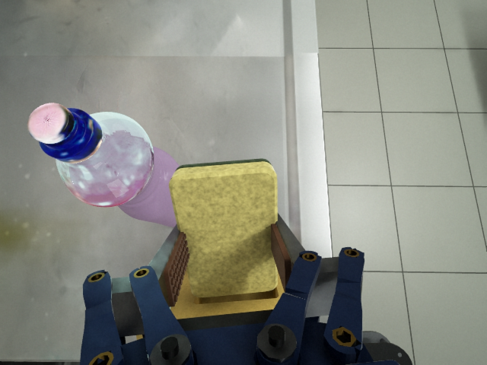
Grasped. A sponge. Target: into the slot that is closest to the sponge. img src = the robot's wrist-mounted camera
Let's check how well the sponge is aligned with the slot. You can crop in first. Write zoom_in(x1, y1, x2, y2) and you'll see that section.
zoom_in(150, 120, 380, 350)
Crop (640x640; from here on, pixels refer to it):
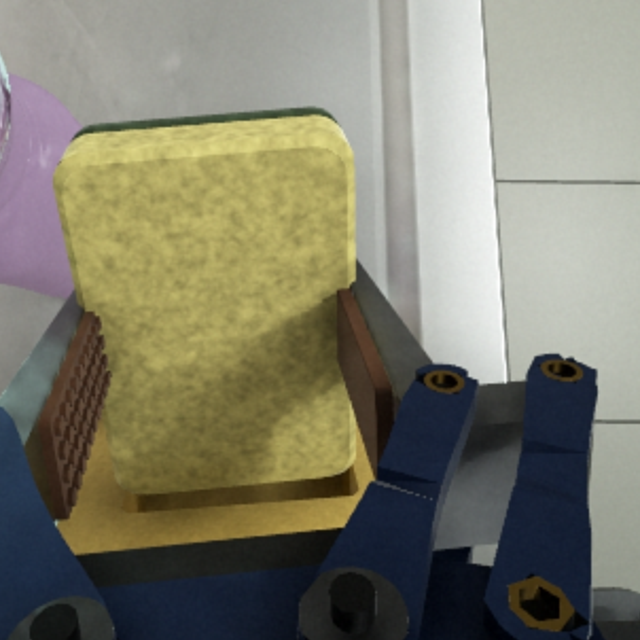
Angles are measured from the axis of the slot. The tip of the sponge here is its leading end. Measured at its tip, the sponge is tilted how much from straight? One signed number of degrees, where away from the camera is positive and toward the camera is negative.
+12°
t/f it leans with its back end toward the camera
true
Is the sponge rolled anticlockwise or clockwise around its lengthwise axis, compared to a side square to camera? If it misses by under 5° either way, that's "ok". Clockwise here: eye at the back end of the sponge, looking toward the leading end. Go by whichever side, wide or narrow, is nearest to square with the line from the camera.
ok
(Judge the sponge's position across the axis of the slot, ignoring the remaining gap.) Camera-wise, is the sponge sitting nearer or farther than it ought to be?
nearer
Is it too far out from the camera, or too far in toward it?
Too far in toward the camera, 2.2 mm.
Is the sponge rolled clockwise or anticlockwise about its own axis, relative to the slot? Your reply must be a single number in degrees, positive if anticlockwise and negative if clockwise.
1
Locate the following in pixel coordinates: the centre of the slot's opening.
x=240, y=476
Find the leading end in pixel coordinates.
x=237, y=458
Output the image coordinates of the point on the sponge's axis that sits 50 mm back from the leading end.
x=221, y=307
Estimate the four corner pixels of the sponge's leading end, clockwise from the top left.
x=137, y=440, x=334, y=421, x=347, y=479, x=128, y=500
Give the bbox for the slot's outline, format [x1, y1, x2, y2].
[119, 443, 360, 514]
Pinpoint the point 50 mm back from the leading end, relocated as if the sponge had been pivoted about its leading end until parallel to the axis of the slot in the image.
x=222, y=286
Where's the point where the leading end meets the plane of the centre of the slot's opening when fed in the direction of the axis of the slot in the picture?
x=239, y=482
